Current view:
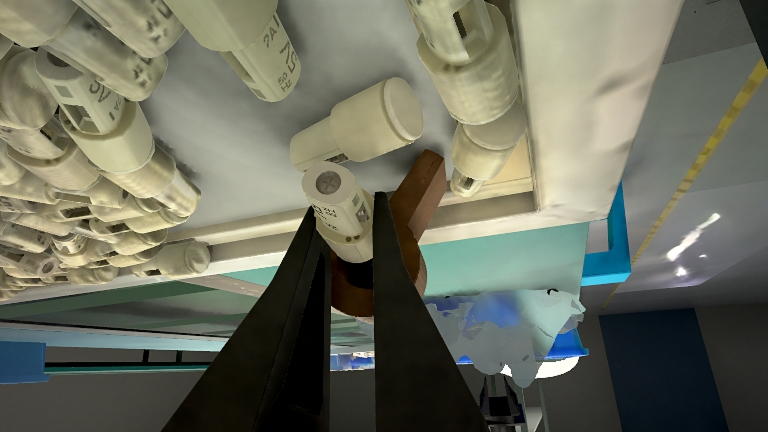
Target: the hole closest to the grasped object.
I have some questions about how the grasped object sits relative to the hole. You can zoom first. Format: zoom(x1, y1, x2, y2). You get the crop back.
zoom(290, 120, 490, 320)
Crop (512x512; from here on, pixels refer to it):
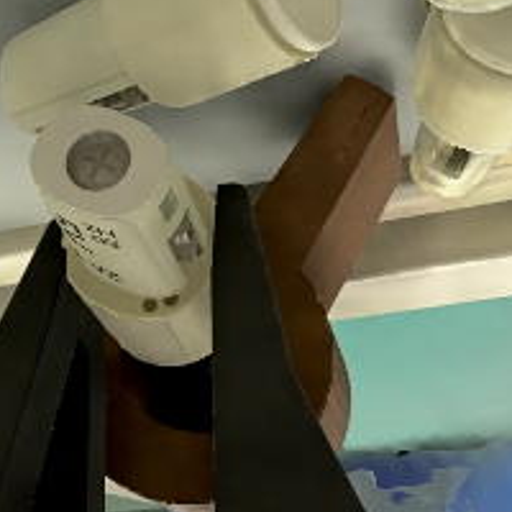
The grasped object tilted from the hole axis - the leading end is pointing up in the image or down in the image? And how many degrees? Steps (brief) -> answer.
Leading end at (174, 300)
30 mm back along its center line: (129, 217)
If it were straight, that would be at (111, 226)
The difference has a component of 8.1 px up in the image
At about 8.39 px/mm, that's 8.1 / 8.39 = 1.0 mm
Its back end leans asin(1.0 / 30) = 2° that way, so its leading end points down in the image
Final answer: 2 deg down
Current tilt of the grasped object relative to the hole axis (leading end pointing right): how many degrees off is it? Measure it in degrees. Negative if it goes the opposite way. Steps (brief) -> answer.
Leading end at (174, 300)
30 mm back along its center line: (129, 217)
If it were straight, that would be at (111, 226)
The difference has a component of 16.9 px right
At about 8.67 px/mm, that's 16.9 / 8.67 = 1.9 mm
Its back end leans asin(1.9 / 30) = 4° that way, so its leading end points left
Final answer: -4
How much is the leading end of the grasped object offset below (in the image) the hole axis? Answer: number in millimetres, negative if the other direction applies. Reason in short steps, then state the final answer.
Leading end at (174, 300), hole at (191, 359)
Gap along the axis ≈ 10.7 mm
Pushed straight in, it lands at (191, 321)
Its miss has a component of 38.7 px up in the image
Scale that way ≈ 6.7 px/mm
Offset = 38.7 / 6.7 = 5.8 mm
Final answer: -5.8
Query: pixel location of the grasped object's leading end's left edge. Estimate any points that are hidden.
(106, 302)
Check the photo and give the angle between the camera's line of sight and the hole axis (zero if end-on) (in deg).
18
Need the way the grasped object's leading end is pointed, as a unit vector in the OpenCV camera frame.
[0.11, 0.36, 0.93]
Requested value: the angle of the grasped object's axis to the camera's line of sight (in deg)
21
